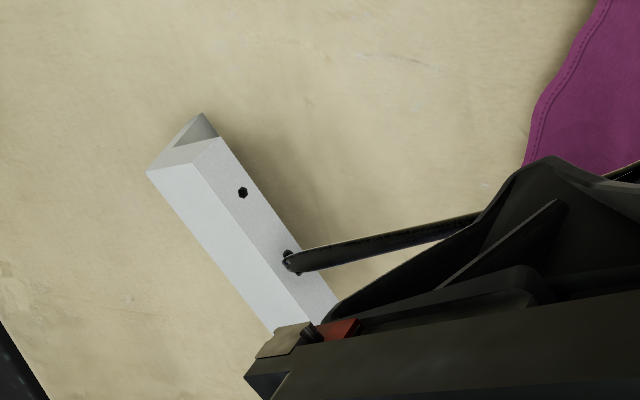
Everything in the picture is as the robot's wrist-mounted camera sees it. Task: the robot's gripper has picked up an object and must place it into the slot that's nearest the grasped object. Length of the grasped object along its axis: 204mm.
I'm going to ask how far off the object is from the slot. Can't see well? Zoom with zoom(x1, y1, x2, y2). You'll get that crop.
zoom(250, 190, 370, 310)
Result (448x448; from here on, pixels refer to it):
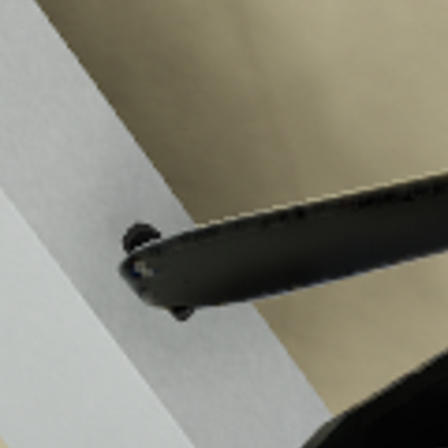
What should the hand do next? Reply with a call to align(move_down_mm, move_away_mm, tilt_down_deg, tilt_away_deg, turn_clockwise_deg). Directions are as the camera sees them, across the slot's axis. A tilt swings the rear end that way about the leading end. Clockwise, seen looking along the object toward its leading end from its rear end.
align(-1.7, 7.3, 9, 2, 0)
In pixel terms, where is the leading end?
(128, 285)
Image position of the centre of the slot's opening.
(163, 269)
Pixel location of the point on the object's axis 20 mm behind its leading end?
(247, 255)
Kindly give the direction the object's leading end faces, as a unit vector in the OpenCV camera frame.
[-0.59, 0.21, 0.78]
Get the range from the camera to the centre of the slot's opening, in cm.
26.9 cm
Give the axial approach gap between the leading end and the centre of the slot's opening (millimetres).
4.3
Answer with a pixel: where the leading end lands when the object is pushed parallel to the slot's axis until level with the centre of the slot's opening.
(104, 284)
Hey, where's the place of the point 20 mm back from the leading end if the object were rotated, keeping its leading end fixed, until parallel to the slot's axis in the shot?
(252, 290)
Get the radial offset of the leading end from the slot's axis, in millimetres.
7.5
